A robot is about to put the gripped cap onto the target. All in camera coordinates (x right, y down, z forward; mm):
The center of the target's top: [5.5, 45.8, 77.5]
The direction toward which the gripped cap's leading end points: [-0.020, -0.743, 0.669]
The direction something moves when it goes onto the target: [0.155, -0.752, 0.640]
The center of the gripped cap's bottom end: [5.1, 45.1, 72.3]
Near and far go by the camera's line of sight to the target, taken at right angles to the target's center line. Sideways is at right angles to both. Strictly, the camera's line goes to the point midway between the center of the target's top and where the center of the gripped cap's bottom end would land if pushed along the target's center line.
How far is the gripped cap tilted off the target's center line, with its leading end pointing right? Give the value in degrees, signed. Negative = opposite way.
-10.1

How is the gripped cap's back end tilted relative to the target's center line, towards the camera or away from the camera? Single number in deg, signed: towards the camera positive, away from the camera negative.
1.3

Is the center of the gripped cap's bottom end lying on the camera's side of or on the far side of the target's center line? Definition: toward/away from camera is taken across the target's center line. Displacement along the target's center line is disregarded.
camera's side
